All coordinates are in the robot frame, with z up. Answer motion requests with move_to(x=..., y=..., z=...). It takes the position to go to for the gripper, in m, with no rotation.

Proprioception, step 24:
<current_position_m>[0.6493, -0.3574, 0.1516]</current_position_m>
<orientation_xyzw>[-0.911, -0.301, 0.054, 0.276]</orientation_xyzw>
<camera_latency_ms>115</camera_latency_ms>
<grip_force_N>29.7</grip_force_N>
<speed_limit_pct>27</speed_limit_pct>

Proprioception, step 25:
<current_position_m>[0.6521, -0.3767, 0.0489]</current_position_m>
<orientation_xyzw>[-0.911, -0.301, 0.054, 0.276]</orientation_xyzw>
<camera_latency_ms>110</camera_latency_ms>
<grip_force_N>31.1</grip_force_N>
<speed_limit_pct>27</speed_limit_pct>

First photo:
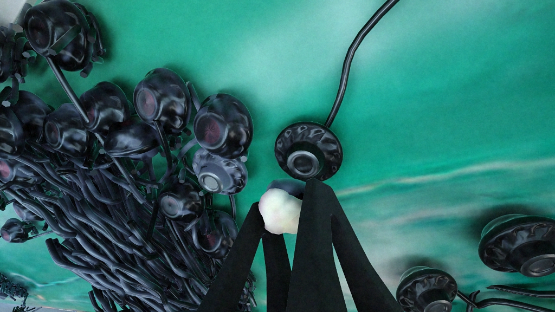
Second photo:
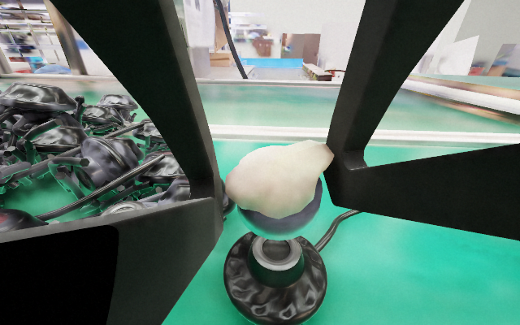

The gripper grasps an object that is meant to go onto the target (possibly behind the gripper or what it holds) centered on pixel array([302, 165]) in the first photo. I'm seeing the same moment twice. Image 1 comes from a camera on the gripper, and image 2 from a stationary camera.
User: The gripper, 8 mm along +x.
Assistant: move_to(x=0.6601, y=-0.3767, z=0.0489)
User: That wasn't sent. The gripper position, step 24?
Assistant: [0.6493, -0.3574, 0.1516]
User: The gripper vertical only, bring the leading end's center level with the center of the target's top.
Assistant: move_to(x=0.6521, y=-0.3767, z=0.0260)
